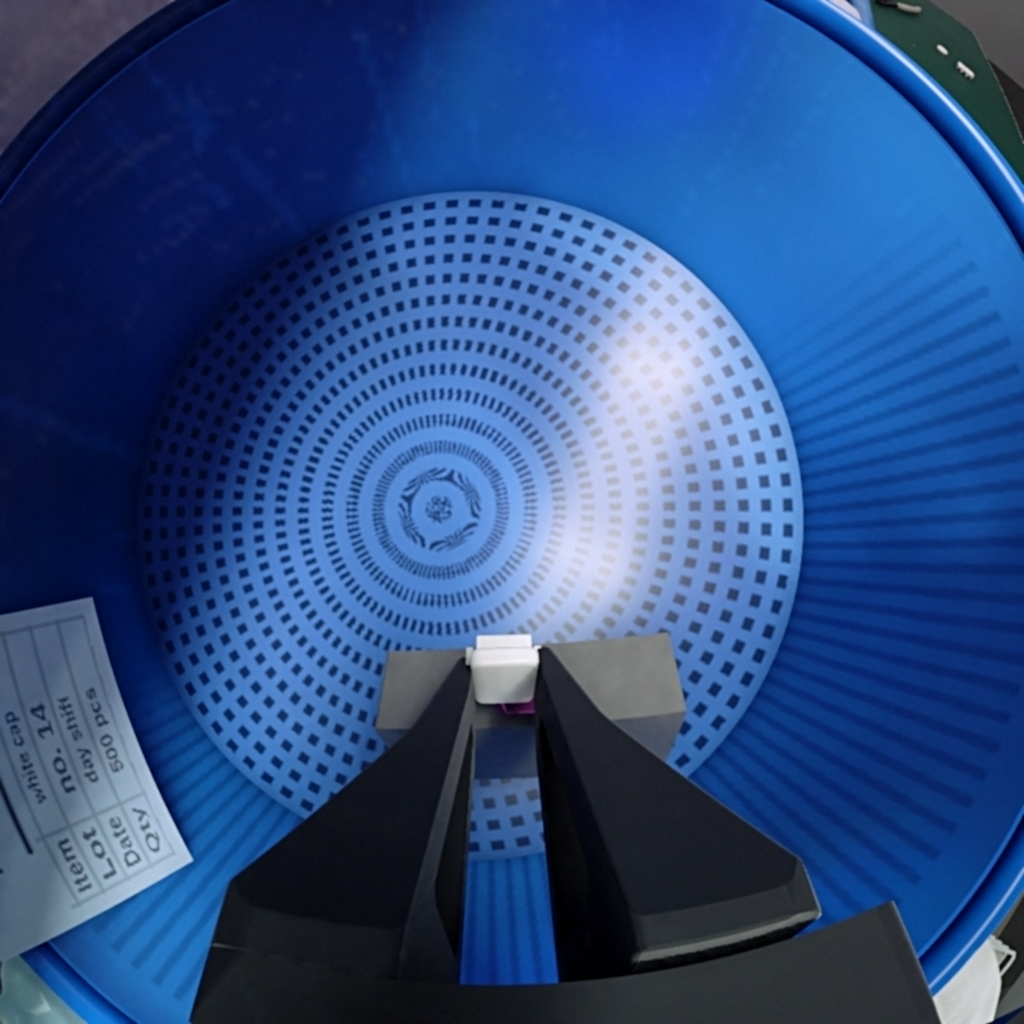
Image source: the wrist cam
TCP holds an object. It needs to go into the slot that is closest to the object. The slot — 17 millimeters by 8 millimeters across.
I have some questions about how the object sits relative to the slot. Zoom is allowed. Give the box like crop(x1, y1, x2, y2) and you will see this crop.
crop(440, 550, 640, 750)
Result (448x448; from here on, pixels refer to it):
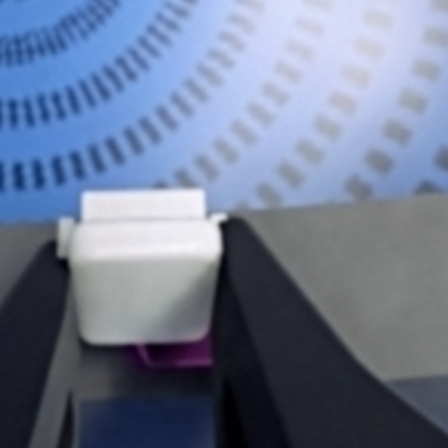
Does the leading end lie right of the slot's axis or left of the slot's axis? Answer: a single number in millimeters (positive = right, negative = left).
-7
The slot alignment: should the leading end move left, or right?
right
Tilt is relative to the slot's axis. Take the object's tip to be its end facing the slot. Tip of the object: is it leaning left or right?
Left.
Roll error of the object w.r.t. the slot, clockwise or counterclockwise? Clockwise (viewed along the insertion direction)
counterclockwise
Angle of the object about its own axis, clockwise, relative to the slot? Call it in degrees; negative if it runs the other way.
-2
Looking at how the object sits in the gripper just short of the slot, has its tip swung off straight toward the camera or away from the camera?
Its tip has swung 9° away from the camera.
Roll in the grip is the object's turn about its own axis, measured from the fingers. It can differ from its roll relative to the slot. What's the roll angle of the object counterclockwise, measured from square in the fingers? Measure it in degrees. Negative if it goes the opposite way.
1
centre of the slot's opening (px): [210, 332]
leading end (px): [143, 316]
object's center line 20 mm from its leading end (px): [143, 238]
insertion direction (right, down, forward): [0.10, 0.75, 0.65]
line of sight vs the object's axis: 21°
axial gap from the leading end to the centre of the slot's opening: 5 mm
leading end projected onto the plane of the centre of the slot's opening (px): [148, 337]
